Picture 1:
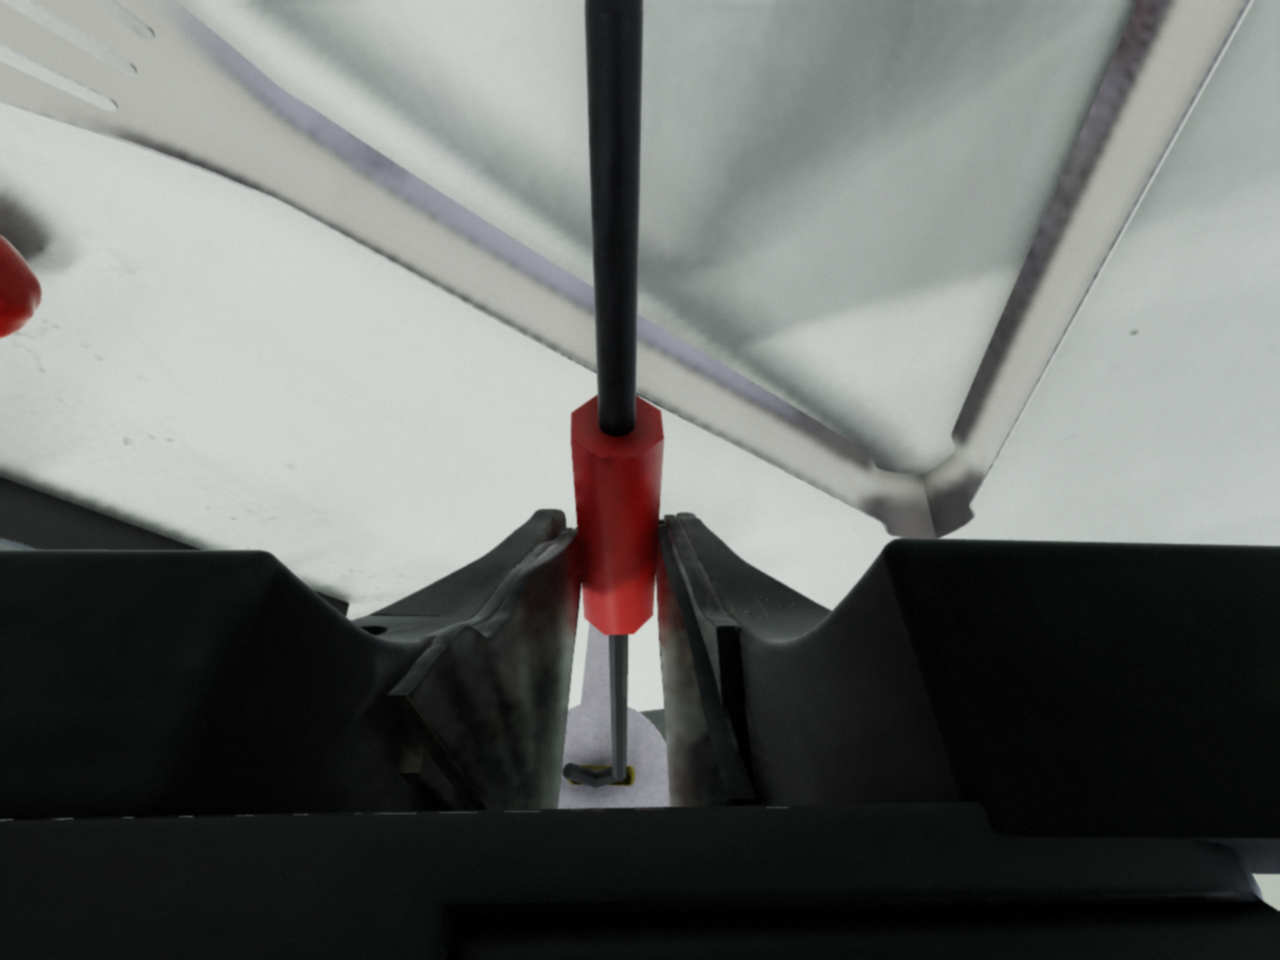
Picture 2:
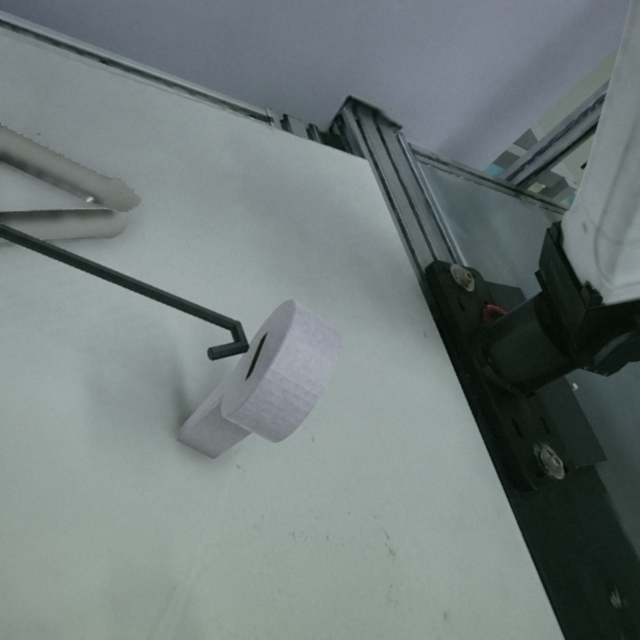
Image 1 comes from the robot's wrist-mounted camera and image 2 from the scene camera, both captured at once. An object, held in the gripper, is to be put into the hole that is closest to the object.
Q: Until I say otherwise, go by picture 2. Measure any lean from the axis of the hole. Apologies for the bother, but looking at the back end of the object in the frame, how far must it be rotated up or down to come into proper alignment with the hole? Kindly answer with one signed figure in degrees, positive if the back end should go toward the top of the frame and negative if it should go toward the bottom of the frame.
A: +8°
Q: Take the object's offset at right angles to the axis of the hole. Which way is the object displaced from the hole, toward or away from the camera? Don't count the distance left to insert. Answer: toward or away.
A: toward
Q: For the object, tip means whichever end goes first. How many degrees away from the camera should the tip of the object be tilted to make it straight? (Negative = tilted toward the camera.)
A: 6°
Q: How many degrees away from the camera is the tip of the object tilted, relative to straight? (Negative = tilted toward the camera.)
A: -6°
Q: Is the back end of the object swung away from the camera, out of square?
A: Yes
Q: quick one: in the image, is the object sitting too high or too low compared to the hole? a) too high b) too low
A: a
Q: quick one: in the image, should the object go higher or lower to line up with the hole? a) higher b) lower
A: b
